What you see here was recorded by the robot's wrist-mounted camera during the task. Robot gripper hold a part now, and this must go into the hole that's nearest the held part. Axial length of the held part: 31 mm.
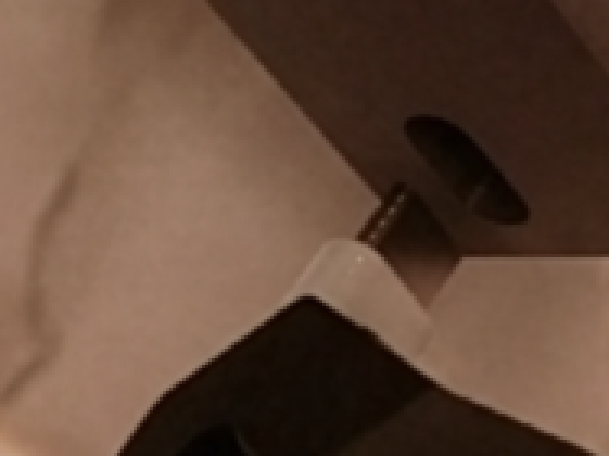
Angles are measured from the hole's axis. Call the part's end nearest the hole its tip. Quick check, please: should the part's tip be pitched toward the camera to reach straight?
Yes

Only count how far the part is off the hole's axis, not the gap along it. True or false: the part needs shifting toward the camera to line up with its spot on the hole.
True
